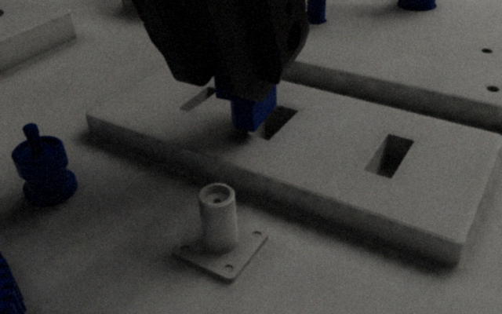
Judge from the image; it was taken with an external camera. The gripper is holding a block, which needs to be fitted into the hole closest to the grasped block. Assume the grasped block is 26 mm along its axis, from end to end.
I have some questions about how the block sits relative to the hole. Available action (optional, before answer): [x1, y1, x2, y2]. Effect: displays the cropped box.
[180, 50, 330, 200]
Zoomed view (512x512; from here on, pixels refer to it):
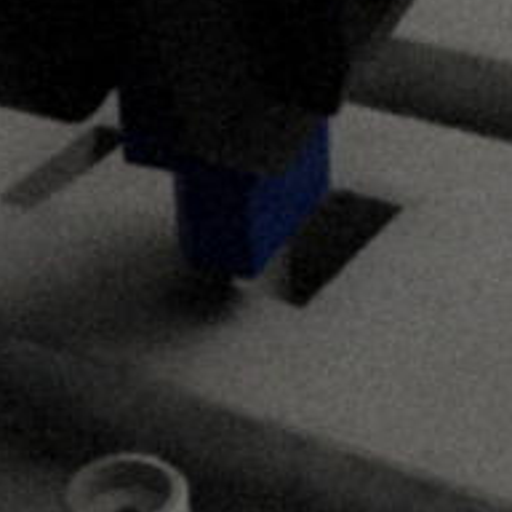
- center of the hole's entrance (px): [305, 240]
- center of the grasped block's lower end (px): [251, 223]

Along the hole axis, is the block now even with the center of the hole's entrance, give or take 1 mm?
no
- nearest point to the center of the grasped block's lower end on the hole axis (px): [305, 206]
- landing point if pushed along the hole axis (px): [252, 257]

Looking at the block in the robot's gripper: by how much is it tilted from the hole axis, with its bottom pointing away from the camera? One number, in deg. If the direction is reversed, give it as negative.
0

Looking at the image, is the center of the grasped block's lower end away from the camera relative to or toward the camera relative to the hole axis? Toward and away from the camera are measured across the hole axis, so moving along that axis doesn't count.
toward

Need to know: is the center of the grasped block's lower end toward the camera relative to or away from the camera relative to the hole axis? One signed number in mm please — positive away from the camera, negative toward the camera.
-2.6

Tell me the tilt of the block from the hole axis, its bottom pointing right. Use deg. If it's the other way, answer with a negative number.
1

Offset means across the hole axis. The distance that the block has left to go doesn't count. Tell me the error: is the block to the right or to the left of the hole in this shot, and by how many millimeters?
To the left, 4.7 millimeters

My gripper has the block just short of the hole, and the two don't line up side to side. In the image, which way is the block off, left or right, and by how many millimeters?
Left, 4.7 mm
